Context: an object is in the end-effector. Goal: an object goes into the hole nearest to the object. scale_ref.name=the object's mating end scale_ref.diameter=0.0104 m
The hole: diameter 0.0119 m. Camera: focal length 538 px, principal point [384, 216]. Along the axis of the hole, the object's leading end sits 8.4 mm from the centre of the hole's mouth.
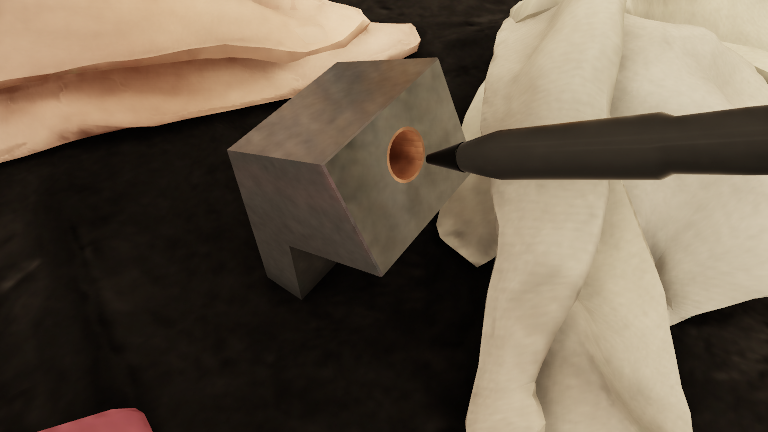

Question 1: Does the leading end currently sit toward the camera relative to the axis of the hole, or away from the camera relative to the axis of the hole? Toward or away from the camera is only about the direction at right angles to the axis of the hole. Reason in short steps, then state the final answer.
Leading end at [428, 159], hole at [406, 155]
Gap along the axis ≈ 8.4 mm
Pushed straight in, it lands at [401, 155]
Its miss has a component of 5.1 px toward the camera
Scale that way ≈ 2.81 px/mm
Offset = 5.1 / 2.81 = 1.8 mm
Answer: Toward
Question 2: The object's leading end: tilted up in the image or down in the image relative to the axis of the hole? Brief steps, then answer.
Leading end at [428, 159]
50 mm back along its center line: [668, 145]
If it were straight, that would be at [665, 187]
The difference has a component of 42.1 px up in the image
At about 6.28 px/mm, that's 42.1 / 6.28 = 6.7 mm
Its back end leans asin(6.7 / 50) = 8° that way, so its leading end points down in the image
Answer: Down
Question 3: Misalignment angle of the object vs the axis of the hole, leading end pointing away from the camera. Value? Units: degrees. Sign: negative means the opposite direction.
1
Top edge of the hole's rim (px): [409, 129]
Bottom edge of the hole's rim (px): [403, 180]
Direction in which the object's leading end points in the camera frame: [-0.71, -0.03, 0.70]
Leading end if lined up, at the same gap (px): [433, 158]
